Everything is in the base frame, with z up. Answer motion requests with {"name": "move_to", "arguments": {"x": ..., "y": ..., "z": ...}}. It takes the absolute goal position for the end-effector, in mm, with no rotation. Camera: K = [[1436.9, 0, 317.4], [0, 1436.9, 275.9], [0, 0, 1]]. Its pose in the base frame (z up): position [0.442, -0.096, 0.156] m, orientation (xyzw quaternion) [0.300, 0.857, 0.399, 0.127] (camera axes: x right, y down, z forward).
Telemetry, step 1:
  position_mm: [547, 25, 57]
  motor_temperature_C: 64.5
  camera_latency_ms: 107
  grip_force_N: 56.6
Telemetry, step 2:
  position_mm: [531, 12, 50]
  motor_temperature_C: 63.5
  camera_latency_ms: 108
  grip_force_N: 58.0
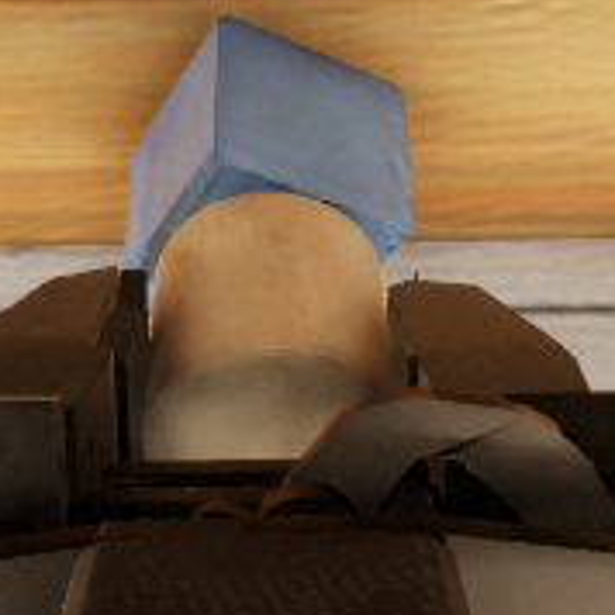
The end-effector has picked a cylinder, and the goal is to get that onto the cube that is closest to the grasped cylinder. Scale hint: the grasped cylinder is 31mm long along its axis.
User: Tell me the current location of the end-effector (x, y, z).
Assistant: [531, 12, 50]
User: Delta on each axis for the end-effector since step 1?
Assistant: [-16, -13, -7]
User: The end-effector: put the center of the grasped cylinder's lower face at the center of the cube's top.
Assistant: {"name": "move_to", "arguments": {"x": 534, "y": 16, "z": 43}}
